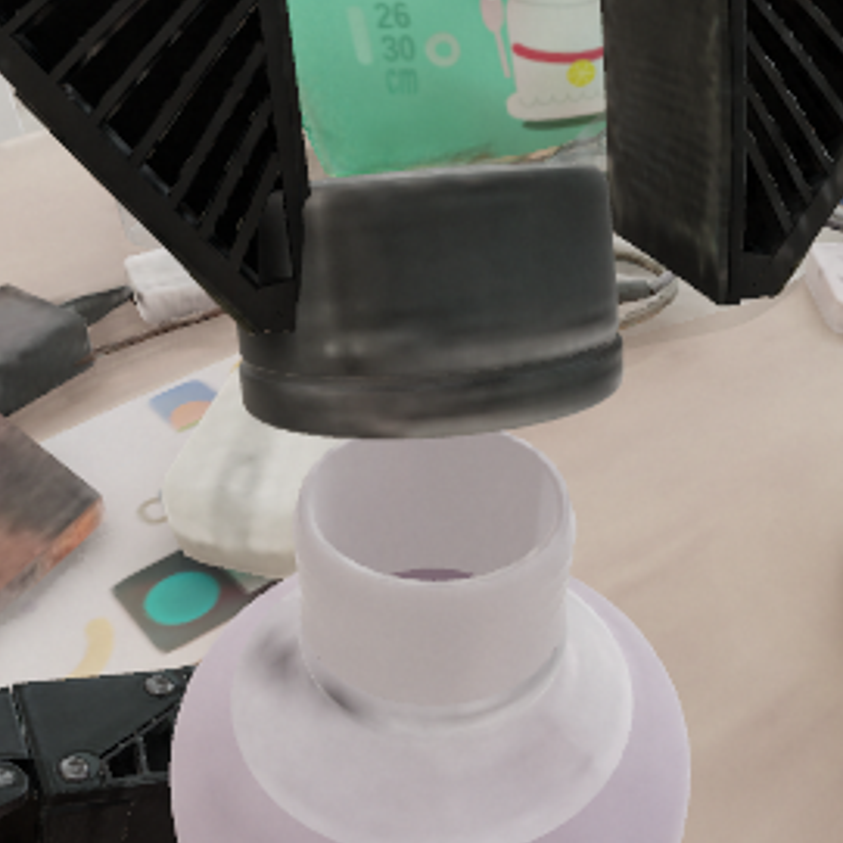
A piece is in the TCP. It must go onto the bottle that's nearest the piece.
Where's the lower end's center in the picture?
[432, 385]

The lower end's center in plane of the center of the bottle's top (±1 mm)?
No

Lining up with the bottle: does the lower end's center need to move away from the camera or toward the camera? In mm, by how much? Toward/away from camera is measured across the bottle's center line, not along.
Toward, 0.6 mm

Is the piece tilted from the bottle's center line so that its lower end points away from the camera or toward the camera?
Toward

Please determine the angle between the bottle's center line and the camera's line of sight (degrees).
51°

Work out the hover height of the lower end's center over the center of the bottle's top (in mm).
11.0 mm

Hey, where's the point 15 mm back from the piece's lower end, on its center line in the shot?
[416, 200]

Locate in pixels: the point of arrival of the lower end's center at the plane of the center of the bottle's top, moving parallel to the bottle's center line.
[433, 490]

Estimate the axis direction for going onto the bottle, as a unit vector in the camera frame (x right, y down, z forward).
[0.07, 0.71, 0.70]

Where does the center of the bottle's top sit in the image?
[434, 495]

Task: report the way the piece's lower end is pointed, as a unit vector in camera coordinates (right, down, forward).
[0.11, 0.89, 0.43]
